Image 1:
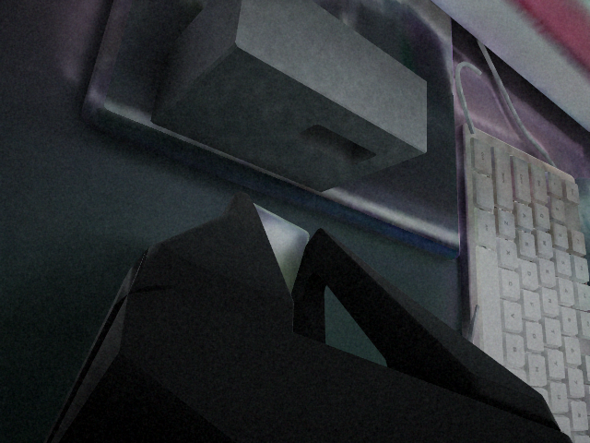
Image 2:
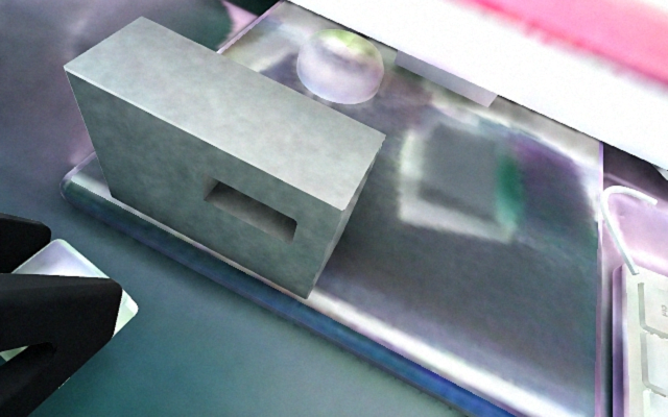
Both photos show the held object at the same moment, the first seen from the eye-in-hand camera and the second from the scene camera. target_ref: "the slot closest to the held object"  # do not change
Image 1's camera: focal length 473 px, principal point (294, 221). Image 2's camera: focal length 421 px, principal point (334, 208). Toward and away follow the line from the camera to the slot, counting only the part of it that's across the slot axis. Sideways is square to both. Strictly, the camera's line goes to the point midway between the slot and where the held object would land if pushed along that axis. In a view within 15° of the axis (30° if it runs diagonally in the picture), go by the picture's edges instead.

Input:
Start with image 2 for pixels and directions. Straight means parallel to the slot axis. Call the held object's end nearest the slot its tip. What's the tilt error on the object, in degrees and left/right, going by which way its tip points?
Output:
8° right
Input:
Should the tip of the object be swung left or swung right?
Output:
It should be swung left.
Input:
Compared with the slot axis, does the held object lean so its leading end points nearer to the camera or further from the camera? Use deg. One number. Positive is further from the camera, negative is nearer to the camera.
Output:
-9
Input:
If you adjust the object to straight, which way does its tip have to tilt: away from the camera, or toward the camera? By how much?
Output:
Away from the camera, 9 degrees
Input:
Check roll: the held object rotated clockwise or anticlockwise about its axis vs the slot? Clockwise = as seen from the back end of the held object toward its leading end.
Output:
anticlockwise
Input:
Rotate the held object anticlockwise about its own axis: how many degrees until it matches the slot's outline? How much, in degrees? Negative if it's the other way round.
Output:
-6
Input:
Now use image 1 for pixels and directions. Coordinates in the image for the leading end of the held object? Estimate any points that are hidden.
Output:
(272, 217)
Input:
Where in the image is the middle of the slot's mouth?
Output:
(336, 146)
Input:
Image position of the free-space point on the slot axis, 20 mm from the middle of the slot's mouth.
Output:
(332, 200)
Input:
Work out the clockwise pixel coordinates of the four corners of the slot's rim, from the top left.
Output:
(292, 137), (317, 123), (378, 155), (351, 165)
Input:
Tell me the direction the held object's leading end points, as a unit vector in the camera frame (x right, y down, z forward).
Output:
[0.29, -0.89, 0.35]
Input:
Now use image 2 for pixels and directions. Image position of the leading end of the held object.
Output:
(100, 271)
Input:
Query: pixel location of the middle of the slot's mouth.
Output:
(248, 210)
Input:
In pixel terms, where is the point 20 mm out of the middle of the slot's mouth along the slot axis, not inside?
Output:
(204, 268)
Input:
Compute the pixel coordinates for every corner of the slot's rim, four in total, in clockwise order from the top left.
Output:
(201, 171), (297, 221), (291, 245), (203, 200)
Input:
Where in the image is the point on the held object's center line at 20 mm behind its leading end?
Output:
(20, 340)
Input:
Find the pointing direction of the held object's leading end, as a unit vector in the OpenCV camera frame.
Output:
[0.58, -0.66, 0.49]
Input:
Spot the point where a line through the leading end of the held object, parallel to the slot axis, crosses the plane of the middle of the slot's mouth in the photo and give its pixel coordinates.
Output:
(182, 183)
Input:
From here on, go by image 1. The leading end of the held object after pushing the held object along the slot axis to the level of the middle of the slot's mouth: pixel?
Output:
(282, 126)
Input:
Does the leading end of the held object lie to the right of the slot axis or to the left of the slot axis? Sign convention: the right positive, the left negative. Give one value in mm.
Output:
-18.4
